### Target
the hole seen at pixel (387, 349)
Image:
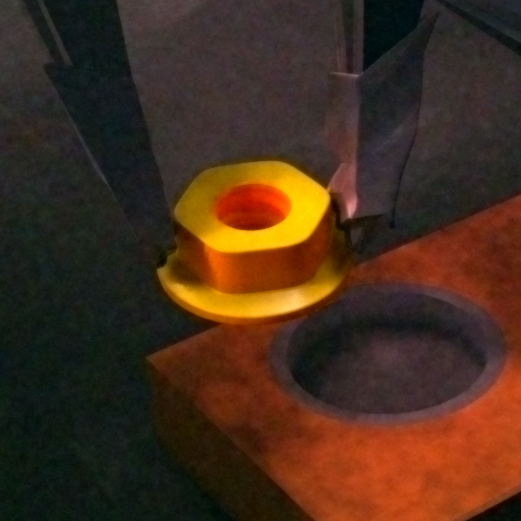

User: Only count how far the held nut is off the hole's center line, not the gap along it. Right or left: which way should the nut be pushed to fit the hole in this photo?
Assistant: It should be pushed to the right.

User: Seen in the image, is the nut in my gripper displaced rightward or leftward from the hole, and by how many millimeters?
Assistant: Leftward, 22.9 mm

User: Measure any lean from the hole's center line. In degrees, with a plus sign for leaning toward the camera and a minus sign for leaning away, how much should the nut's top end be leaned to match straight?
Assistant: -5°

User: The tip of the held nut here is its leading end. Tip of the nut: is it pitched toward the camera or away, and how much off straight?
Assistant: Away, 5°

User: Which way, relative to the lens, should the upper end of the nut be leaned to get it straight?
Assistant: Away from the lens

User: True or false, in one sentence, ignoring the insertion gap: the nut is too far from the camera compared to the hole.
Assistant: False, it is not too far from the camera.

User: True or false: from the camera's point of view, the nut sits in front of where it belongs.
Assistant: True

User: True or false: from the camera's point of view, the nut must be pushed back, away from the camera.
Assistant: True

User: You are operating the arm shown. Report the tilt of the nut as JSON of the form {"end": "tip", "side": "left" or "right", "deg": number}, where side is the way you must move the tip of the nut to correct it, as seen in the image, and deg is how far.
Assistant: {"end": "tip", "side": "right", "deg": 2}

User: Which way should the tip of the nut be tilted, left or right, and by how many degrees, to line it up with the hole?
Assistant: Right, 2 degrees
